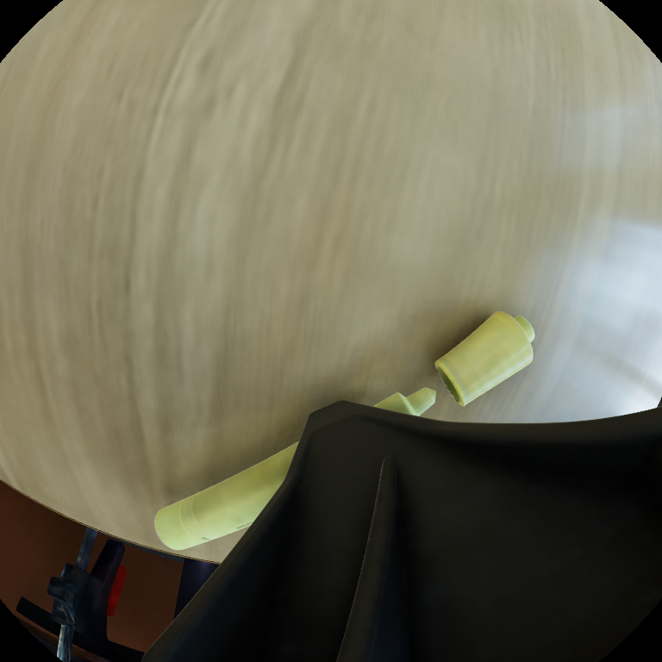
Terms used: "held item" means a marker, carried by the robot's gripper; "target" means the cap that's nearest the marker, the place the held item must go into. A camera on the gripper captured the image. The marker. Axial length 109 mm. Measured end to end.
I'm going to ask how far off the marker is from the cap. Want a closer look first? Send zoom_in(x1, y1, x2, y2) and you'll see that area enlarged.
zoom_in(380, 330, 480, 430)
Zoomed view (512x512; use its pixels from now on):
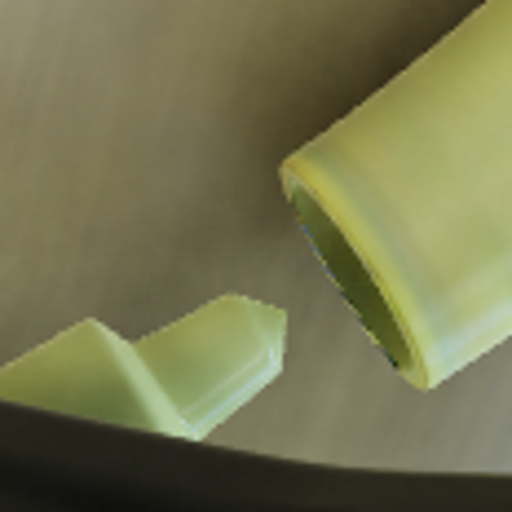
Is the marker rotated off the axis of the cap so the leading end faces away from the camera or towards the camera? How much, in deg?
away, 1°
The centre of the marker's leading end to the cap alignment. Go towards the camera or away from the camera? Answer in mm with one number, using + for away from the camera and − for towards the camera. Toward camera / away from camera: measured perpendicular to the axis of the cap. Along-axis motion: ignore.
3.6
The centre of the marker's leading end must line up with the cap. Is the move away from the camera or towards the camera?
away
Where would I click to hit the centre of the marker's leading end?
(285, 311)
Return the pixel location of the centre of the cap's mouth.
(352, 278)
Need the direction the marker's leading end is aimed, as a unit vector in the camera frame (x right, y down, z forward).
[0.83, -0.56, -0.08]
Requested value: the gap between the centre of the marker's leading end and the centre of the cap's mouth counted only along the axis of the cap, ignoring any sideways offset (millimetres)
4.5 mm
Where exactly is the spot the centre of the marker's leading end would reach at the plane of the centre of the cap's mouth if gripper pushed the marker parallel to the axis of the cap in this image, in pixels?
(354, 264)
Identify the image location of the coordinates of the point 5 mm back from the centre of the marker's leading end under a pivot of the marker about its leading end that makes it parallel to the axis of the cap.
(208, 361)
